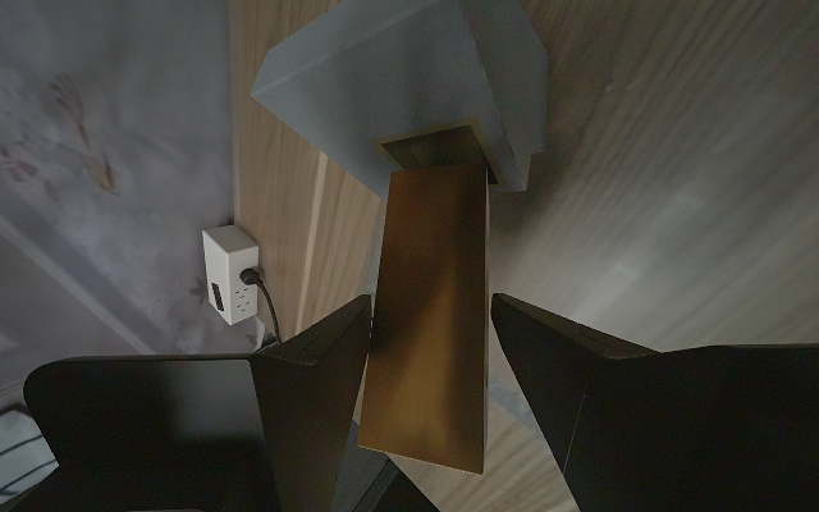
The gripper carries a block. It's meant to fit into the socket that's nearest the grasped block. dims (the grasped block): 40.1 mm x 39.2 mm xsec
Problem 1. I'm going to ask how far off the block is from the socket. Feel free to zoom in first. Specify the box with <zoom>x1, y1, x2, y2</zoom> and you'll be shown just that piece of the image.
<zoom>130, 0, 640, 510</zoom>
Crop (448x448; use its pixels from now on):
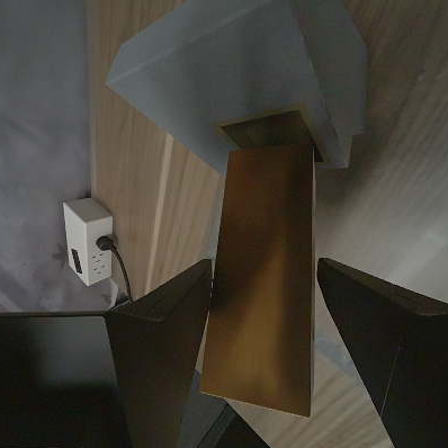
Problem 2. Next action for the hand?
Tilt the block's tail end 8 degrees to the left and 3 degrees away from the viewer, pivoting on its leading end. Roll it 14 degrees anticlockwise, as seen from its tail end. Move the block 3.7 mm to the left and 8.9 mm toward the viewer. Then push it straight in.
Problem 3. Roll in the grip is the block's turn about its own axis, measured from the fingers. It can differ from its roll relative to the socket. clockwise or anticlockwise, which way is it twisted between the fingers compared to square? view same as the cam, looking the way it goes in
anticlockwise
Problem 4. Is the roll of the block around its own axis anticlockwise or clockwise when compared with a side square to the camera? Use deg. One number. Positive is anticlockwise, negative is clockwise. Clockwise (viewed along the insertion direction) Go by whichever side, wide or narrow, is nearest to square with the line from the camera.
12
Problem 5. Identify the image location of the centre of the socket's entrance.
(273, 144)
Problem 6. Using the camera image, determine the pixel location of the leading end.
(276, 167)
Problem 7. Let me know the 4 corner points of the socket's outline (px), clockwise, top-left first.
(219, 126), (298, 109), (324, 161), (258, 167)
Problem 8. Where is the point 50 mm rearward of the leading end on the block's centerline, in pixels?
(270, 259)
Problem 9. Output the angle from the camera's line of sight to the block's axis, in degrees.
60 degrees
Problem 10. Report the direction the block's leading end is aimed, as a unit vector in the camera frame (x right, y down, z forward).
[0.09, -0.96, 0.28]
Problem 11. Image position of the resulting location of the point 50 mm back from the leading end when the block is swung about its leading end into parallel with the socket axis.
(256, 258)
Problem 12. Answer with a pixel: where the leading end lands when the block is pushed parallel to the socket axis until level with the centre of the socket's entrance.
(278, 155)
